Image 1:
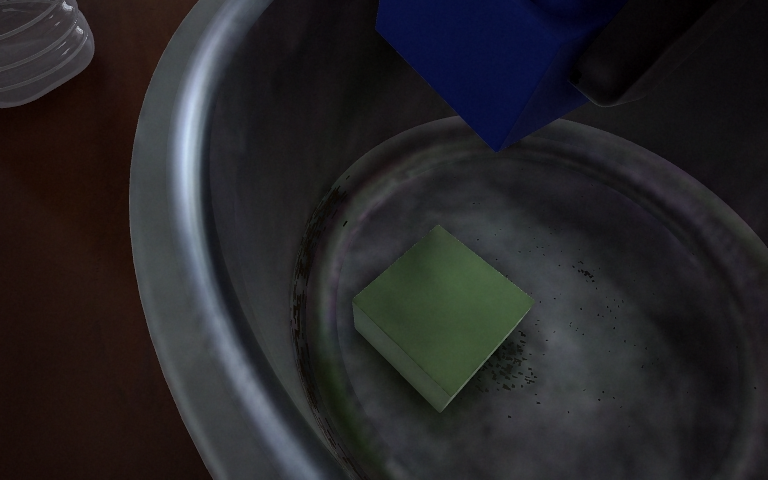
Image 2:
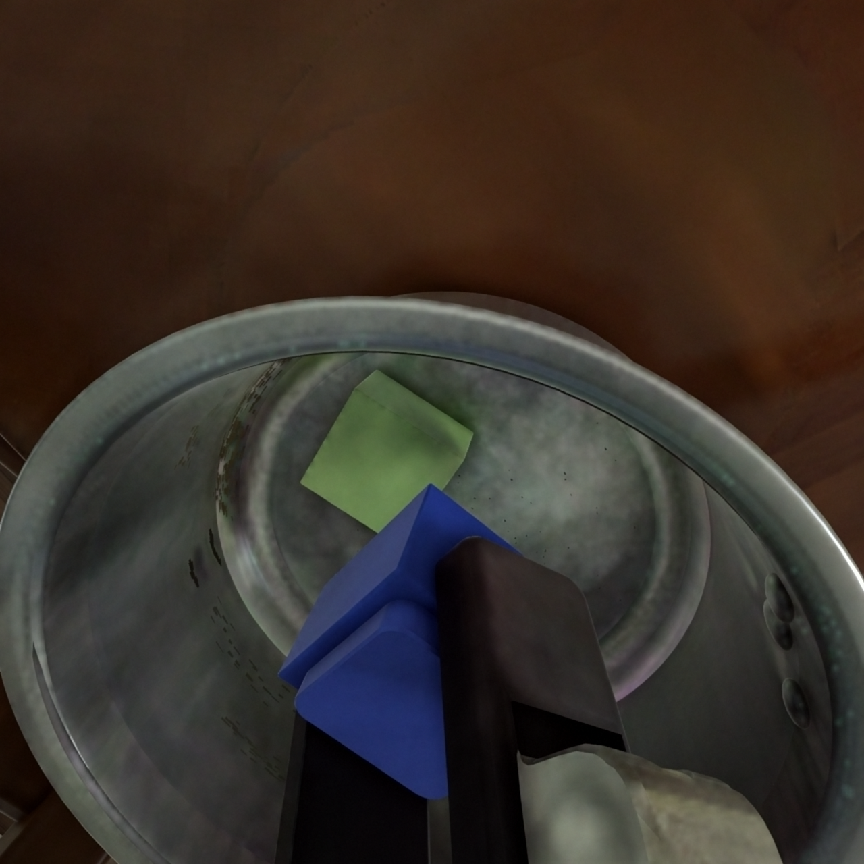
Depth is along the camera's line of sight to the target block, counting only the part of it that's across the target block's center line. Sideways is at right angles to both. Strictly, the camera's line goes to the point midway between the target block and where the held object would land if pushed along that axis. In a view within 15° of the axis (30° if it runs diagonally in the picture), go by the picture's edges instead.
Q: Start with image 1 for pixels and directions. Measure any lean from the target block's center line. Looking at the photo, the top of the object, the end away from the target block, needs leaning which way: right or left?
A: left
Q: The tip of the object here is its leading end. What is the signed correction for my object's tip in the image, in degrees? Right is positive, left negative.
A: 8.1°
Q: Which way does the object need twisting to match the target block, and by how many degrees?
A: Counterclockwise, 7.8°
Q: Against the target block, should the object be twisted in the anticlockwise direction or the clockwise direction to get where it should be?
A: anticlockwise
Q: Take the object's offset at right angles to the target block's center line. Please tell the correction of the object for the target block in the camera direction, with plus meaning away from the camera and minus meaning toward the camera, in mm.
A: -25 mm
